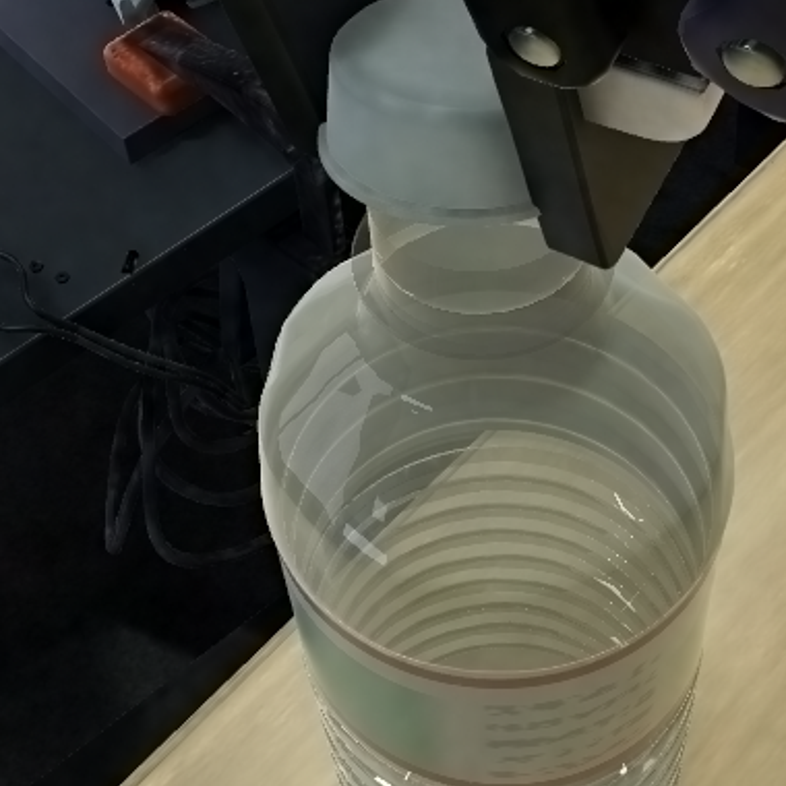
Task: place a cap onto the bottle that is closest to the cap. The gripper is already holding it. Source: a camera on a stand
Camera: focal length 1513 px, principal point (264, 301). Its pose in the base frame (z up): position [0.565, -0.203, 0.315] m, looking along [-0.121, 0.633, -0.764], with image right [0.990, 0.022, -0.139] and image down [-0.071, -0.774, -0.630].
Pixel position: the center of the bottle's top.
(480, 228)
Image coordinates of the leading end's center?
(456, 147)
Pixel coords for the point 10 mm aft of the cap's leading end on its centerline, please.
(462, 64)
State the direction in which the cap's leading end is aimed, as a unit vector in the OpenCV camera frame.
[0.02, 0.78, 0.63]
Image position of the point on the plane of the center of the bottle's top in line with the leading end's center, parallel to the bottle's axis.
(462, 244)
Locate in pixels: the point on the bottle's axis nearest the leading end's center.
(476, 130)
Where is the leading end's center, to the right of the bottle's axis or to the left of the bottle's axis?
Left
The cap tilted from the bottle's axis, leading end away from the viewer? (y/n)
No
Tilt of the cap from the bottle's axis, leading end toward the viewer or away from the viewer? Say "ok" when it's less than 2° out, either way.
Toward
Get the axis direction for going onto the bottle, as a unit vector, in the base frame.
[0.00, 0.00, -1.00]
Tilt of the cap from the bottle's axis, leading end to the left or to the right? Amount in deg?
Left, 6°
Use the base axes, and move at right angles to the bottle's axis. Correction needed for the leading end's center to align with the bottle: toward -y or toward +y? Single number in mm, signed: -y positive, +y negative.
-2.2
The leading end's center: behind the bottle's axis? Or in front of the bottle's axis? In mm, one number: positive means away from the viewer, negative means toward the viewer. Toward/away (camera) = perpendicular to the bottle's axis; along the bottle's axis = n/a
-2.2
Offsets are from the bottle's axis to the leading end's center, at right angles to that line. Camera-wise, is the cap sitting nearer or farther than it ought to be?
nearer
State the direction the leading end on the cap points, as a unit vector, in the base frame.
[-0.11, -0.20, -0.97]
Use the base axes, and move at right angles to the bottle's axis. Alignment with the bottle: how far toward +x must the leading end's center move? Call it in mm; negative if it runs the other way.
2.3
